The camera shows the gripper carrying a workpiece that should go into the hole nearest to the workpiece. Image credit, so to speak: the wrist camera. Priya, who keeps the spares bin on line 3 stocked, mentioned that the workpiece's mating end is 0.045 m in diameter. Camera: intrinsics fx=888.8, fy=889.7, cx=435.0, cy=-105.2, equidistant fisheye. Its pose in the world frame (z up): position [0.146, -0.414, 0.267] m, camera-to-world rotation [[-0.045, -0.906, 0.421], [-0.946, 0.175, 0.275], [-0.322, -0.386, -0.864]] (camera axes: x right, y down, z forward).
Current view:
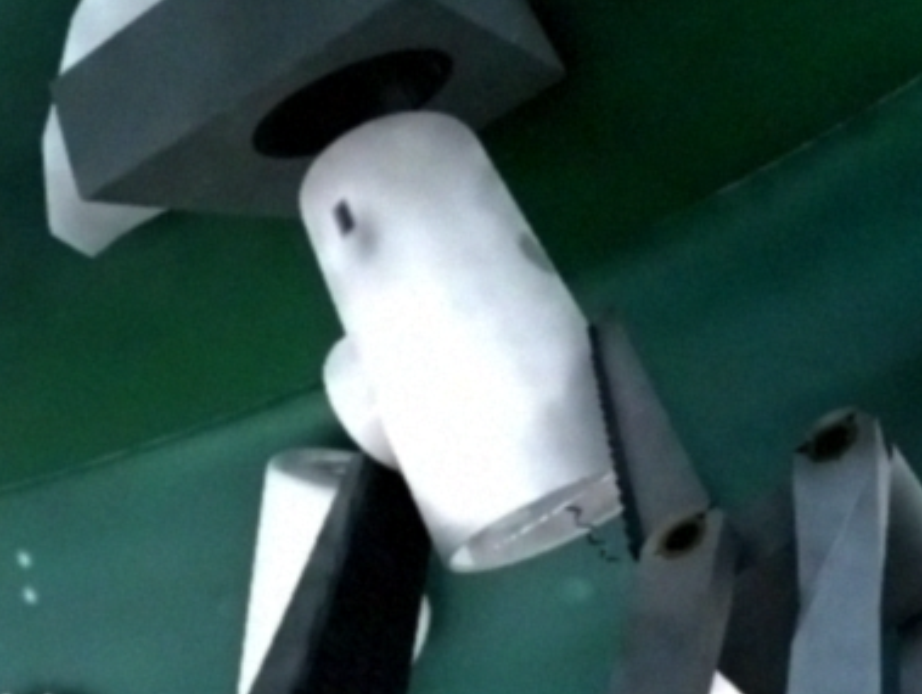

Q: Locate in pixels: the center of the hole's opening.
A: (354, 107)
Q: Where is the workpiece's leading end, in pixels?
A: (388, 173)
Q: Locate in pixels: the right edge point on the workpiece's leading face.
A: (471, 136)
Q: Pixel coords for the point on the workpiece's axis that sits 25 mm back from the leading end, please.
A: (426, 254)
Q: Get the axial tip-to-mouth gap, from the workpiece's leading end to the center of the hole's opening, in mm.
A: 19 mm
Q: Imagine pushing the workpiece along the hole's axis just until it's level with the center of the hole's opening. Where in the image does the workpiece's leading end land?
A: (357, 107)
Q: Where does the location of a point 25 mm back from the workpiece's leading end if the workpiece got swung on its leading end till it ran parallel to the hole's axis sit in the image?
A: (432, 267)
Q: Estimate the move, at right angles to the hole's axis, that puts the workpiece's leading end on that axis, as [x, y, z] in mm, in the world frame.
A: [-0.2, 0.5, 0.8]
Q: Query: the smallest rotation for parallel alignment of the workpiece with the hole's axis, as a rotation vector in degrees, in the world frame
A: [9, -20, -7]
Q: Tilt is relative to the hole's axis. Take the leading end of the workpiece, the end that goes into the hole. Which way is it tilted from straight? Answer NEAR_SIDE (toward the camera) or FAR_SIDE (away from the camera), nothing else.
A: FAR_SIDE
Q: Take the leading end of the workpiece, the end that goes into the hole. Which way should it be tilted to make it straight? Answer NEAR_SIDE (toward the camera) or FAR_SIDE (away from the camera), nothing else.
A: NEAR_SIDE
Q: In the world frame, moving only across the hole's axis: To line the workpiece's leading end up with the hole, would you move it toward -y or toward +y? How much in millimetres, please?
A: 0 mm
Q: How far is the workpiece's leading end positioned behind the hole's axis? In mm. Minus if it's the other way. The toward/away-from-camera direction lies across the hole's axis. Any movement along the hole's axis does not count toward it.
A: 1
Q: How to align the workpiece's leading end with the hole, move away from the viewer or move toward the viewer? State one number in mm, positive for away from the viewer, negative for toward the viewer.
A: -1
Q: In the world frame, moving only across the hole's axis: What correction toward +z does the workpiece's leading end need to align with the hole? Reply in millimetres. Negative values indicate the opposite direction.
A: 1
